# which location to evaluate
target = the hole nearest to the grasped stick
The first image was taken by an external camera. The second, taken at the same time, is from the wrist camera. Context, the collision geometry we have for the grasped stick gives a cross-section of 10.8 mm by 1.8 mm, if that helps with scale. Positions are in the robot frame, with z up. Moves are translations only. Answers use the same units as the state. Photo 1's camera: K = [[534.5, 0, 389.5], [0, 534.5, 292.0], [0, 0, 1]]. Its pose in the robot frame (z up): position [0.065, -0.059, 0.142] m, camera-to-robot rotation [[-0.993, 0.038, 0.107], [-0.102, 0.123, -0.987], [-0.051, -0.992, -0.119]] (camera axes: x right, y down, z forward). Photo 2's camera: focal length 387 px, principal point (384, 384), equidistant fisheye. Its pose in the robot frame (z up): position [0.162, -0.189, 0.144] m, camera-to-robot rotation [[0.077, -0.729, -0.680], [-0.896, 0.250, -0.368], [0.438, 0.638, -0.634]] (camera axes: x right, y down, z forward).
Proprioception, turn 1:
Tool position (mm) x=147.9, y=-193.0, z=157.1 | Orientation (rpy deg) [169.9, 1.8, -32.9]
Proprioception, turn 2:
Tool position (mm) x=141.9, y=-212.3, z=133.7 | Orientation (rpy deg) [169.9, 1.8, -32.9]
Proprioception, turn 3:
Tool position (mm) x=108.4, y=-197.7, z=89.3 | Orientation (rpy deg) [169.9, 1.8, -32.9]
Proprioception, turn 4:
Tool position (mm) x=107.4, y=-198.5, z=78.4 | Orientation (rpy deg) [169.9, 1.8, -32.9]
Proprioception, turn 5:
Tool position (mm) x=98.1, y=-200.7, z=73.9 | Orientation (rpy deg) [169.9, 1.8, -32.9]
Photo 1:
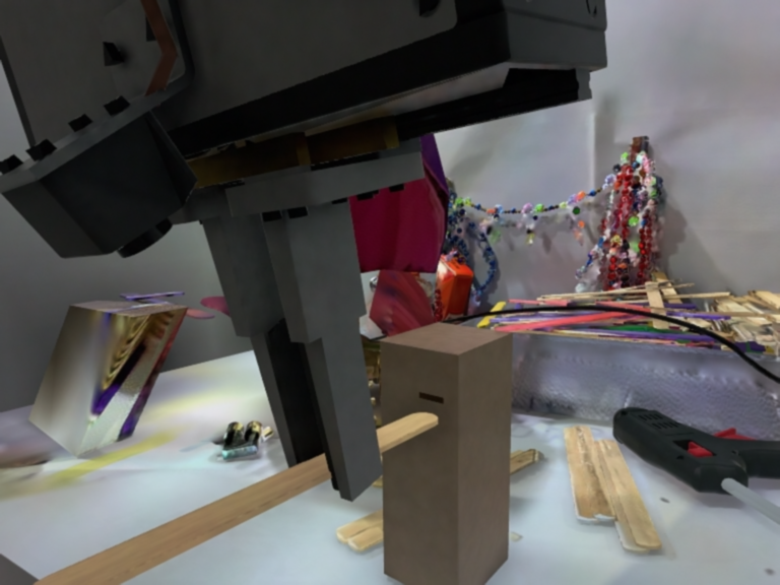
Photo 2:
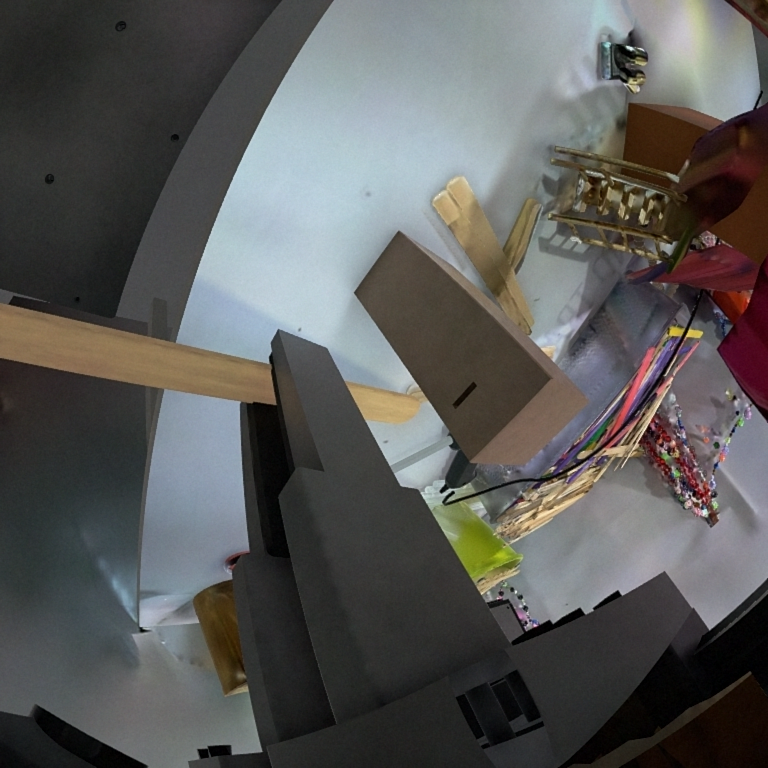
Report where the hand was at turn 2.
x=141.9, y=-212.3, z=133.7
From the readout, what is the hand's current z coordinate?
73.9
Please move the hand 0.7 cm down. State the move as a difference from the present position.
x=0.0, y=0.0, z=-7.0
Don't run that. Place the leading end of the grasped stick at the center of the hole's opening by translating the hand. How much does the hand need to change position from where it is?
x=0.6, y=-19.2, z=0.2
